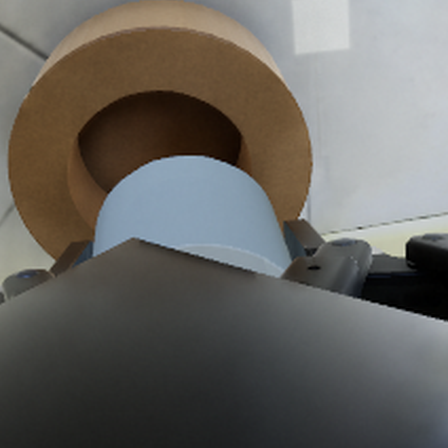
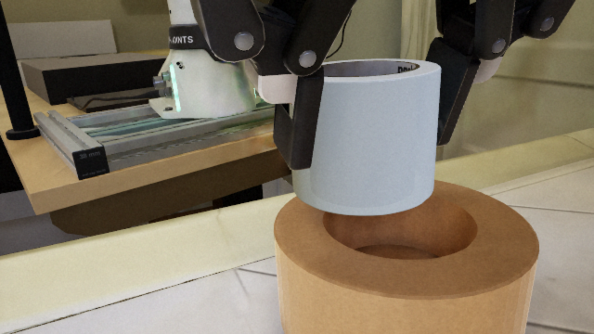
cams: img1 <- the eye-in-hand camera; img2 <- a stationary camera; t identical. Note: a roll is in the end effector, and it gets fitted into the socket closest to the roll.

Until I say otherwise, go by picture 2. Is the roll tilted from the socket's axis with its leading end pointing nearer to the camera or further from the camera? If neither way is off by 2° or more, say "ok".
ok
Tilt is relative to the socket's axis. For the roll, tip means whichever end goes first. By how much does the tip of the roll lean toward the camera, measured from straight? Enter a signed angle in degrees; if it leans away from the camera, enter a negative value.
-1.6°
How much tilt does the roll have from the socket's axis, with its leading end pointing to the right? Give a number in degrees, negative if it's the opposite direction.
+0.7
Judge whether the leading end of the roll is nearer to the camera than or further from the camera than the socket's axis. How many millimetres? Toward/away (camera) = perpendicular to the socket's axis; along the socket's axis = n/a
further, 10.4 mm
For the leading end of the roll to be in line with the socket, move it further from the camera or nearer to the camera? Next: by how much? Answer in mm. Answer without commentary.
nearer, 10.4 mm
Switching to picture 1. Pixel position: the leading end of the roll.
[186, 236]
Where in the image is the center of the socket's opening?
[159, 178]
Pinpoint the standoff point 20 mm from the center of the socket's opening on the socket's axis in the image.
[159, 211]
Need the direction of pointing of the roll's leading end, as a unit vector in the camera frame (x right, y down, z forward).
[-0.11, -0.47, 0.87]
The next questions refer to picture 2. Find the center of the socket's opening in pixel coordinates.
[396, 218]
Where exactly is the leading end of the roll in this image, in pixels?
[361, 184]
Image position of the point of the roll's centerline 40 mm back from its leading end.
[360, 88]
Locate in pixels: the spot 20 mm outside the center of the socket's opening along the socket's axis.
[398, 171]
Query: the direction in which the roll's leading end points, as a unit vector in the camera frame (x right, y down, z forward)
[0.06, 0.93, 0.36]
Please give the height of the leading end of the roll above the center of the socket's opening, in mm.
9.9 mm
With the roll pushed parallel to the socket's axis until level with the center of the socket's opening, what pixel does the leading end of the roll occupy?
[361, 206]
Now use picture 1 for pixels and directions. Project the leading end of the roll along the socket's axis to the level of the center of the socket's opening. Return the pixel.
[185, 220]
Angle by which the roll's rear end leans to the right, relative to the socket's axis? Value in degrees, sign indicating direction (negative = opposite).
+1.3
